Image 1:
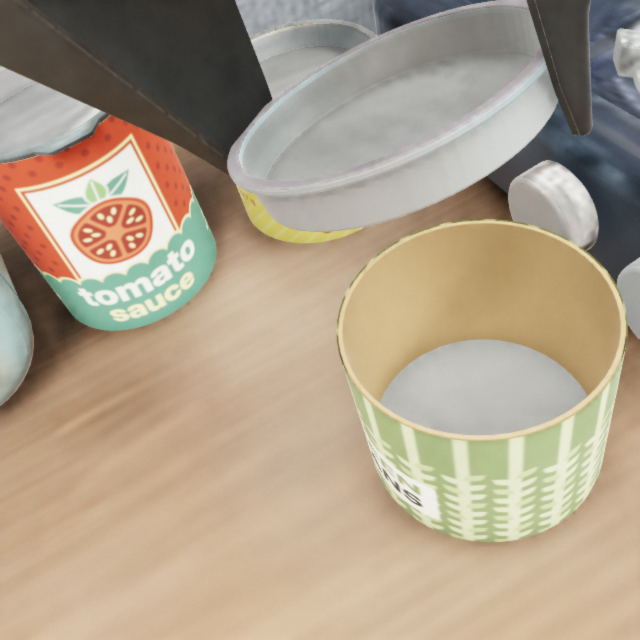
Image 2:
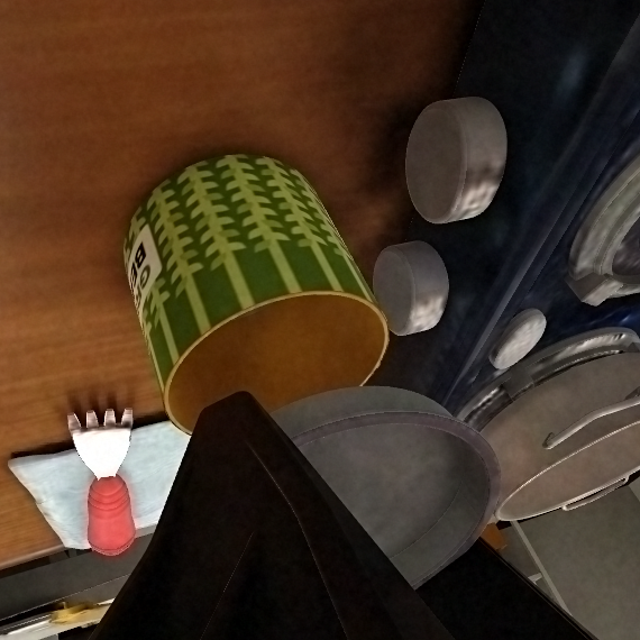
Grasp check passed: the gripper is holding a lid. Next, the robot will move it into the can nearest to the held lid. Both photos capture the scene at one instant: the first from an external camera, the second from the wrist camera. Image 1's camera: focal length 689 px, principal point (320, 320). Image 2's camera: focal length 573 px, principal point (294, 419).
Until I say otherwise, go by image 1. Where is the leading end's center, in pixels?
(401, 138)
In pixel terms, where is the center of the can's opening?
(474, 316)
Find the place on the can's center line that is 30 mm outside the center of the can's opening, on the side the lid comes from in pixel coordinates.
(470, 217)
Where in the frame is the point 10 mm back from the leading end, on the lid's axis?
(382, 91)
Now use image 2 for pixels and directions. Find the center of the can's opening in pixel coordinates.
(280, 377)
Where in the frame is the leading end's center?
(333, 496)
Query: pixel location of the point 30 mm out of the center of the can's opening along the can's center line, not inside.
(321, 473)
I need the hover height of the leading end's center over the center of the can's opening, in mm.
42 mm
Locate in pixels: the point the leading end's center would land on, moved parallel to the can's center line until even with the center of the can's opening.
(268, 344)
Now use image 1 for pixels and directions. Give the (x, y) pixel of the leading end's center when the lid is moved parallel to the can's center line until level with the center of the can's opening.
(421, 285)
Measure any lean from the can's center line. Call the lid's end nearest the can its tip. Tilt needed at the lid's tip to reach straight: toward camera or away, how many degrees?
Away, 12°
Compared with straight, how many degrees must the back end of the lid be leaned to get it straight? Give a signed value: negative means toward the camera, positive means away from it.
-12°
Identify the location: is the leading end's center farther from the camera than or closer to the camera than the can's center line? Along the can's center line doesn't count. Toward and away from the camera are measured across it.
farther
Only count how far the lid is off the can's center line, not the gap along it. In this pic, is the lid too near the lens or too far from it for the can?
Too far
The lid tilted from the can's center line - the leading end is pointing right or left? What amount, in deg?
right, 14 degrees
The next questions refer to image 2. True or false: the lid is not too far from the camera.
True
